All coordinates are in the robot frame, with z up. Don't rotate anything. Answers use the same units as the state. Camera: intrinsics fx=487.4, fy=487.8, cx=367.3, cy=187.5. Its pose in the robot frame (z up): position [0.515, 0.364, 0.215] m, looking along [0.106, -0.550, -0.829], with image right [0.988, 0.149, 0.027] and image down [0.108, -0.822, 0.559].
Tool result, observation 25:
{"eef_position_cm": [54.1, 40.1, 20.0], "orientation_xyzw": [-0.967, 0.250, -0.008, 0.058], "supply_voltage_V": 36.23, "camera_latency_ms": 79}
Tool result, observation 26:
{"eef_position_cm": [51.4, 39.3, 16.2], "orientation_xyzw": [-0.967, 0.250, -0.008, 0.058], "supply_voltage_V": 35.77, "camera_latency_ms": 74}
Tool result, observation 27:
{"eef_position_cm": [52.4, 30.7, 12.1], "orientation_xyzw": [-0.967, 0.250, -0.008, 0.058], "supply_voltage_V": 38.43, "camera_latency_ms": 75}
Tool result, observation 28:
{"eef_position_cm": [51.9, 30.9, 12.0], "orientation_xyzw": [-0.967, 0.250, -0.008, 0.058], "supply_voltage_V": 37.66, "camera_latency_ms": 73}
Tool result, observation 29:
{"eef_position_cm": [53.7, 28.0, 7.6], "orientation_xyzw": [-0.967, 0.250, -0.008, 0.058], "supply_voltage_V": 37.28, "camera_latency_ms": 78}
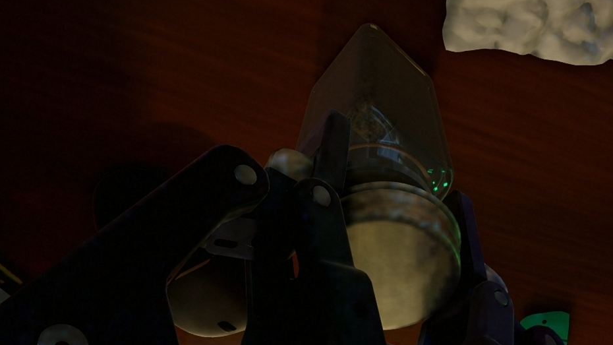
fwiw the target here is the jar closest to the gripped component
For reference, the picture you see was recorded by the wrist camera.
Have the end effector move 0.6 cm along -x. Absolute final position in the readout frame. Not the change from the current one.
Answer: [53.1, 28.0, 7.6]
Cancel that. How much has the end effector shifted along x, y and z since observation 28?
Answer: [1.8, -2.9, -4.4]
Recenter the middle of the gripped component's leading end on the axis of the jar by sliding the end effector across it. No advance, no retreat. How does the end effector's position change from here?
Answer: [-0.4, 0.1, 0.0]
